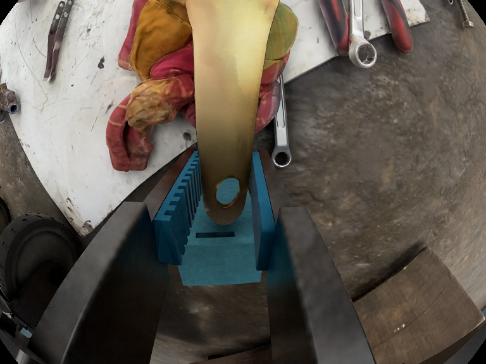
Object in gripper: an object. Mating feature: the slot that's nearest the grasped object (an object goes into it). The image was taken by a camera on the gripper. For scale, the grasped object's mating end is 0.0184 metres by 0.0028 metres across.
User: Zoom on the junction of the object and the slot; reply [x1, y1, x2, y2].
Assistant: [120, 60, 340, 280]
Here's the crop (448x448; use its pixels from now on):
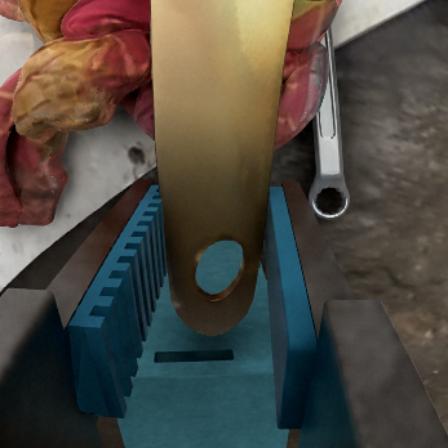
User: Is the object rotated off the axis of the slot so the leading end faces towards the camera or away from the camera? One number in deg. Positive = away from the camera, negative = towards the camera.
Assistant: 2
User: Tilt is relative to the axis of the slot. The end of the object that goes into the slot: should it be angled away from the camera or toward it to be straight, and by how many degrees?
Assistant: Toward the camera, 2°
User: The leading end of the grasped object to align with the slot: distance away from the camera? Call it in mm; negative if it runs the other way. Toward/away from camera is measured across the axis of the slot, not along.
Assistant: 2.7
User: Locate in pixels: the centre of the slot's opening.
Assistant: [193, 356]
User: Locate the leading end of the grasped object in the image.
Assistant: [212, 333]
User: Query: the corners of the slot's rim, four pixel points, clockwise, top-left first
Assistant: [154, 351], [232, 349], [234, 359], [153, 362]
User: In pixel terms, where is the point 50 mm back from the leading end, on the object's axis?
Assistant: [212, 111]
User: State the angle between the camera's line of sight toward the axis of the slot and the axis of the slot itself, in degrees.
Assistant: 51°
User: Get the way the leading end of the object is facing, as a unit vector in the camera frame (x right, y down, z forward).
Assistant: [-0.04, 0.90, 0.44]
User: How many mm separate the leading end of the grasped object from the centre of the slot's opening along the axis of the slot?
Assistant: 9.0 mm
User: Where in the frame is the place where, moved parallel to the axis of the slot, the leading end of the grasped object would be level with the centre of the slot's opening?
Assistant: [213, 362]
